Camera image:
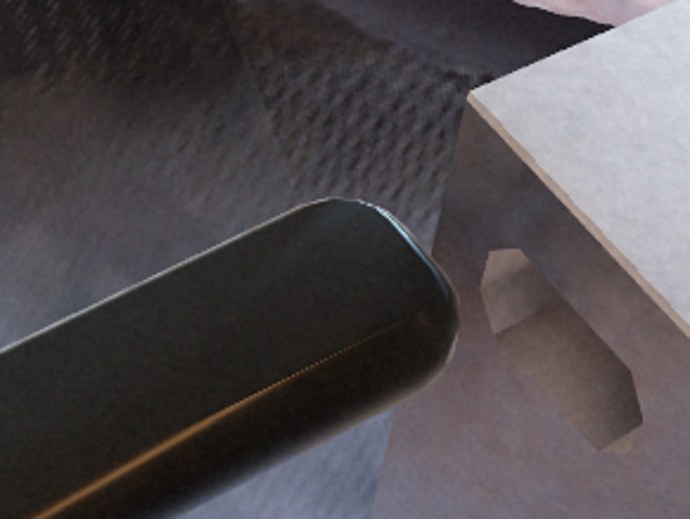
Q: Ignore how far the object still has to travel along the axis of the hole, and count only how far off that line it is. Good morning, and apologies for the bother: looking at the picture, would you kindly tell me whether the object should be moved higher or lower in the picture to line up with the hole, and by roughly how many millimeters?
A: Lower, by 11.4 mm

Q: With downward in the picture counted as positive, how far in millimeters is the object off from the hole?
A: -11.4 mm

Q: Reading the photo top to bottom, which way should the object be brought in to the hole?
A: Toward the bottom

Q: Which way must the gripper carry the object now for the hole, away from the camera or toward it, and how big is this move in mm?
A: Toward the camera, 7.5 mm.

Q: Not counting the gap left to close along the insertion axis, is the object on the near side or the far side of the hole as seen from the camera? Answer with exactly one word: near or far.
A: far

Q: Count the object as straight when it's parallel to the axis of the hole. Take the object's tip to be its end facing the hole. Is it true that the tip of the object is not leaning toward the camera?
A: No
